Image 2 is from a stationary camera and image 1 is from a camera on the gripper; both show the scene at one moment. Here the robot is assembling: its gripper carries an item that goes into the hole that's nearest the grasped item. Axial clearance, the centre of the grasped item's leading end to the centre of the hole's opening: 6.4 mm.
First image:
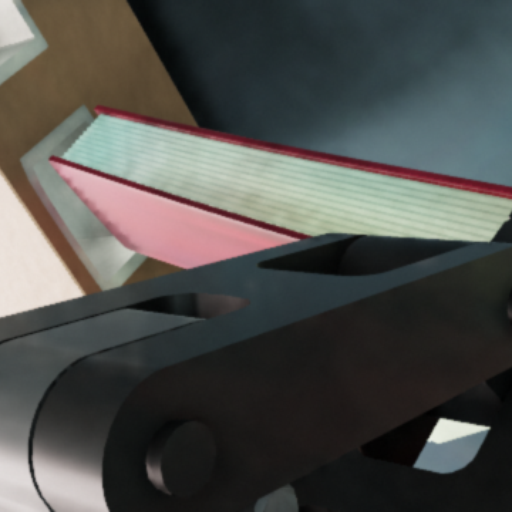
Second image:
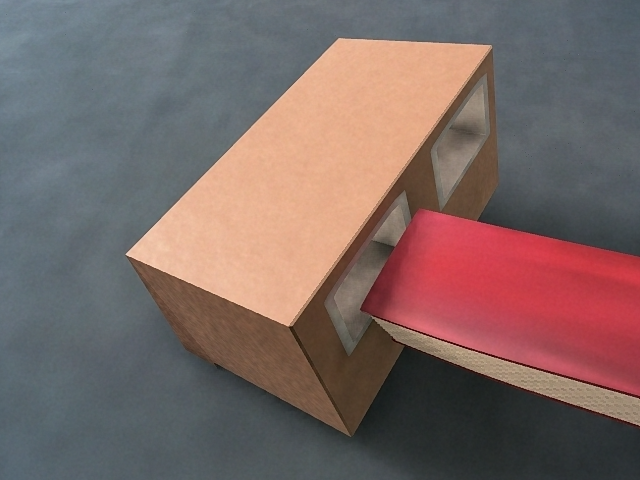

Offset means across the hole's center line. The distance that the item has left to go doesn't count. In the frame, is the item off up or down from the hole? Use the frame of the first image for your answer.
up
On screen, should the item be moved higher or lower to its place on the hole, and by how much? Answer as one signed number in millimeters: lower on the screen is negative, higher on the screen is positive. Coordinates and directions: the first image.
-5 mm
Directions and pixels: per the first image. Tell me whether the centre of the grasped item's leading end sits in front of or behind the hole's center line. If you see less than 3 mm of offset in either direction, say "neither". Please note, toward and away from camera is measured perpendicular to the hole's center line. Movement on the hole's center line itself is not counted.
neither
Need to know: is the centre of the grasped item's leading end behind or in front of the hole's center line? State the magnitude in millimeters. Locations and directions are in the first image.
1 mm behind
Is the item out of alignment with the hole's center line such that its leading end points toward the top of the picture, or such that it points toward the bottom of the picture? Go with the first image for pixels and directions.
Up
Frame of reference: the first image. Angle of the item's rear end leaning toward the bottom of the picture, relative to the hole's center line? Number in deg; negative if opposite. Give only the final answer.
12
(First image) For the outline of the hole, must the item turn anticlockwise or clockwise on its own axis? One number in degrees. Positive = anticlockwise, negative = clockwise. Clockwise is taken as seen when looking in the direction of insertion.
-12
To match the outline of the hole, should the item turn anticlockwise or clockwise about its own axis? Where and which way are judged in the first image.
Clockwise
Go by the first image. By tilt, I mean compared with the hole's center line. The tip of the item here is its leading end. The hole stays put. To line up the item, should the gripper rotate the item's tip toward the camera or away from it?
Rotate the tip 9° toward the camera.
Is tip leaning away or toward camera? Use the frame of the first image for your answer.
away
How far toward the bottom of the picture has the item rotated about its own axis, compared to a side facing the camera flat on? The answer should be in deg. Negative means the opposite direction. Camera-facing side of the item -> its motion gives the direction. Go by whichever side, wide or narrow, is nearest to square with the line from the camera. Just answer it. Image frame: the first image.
-32
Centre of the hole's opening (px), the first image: (96, 202)
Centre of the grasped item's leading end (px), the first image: (112, 179)
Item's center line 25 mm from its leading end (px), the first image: (171, 192)
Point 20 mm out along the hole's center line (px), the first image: (149, 194)
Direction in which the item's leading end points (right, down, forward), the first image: [-0.67, -0.17, 0.72]
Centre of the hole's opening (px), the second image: (376, 271)
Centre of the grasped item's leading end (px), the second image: (405, 275)
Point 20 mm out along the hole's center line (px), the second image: (445, 293)
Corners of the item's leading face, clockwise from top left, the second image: (417, 206), (446, 245), (393, 342), (358, 308)
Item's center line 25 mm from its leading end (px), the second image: (487, 297)
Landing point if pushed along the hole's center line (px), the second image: (385, 268)
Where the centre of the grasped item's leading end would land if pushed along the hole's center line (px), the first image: (95, 182)
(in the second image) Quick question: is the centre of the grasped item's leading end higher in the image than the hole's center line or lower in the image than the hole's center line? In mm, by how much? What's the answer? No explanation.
1 mm higher
